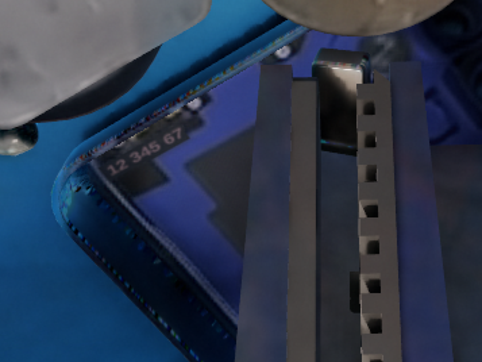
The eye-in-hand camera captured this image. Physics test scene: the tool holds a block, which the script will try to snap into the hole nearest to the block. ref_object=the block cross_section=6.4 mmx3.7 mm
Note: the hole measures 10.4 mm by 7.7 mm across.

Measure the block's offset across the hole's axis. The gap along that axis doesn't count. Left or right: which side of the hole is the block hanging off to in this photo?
left
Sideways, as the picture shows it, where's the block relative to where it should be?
Too far left
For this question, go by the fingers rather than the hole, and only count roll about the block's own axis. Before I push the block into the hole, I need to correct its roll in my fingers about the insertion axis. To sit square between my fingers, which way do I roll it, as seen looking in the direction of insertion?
Counterclockwise
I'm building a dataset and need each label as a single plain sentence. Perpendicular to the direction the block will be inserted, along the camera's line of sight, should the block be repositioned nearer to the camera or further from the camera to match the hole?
It should be repositioned further from the camera.
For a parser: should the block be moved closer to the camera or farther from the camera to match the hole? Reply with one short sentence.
It should be moved farther from the camera.
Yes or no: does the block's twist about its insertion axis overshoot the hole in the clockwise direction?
Yes
